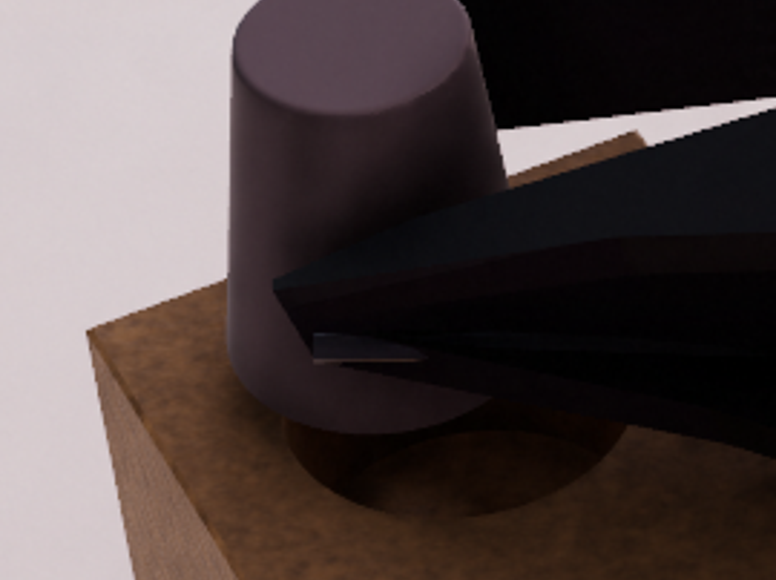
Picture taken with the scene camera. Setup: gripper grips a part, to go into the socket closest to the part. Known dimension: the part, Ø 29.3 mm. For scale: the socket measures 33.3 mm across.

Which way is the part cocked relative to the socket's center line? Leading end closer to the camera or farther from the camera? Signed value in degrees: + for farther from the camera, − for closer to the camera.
0.4
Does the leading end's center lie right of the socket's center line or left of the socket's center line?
left
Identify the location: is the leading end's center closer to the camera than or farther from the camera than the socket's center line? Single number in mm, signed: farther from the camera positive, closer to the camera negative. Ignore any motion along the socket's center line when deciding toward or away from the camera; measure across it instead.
7
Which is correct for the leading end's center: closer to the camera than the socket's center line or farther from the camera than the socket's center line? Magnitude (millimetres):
7 mm farther
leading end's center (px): (382, 326)
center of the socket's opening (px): (458, 393)
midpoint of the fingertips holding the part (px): (293, 220)
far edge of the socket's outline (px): (441, 277)
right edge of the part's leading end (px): (538, 307)
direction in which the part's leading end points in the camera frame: [0.08, 0.71, 0.69]
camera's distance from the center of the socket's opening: 51.3 cm
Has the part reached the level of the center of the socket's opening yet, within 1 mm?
no
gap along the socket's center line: 3 mm
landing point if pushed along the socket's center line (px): (386, 351)
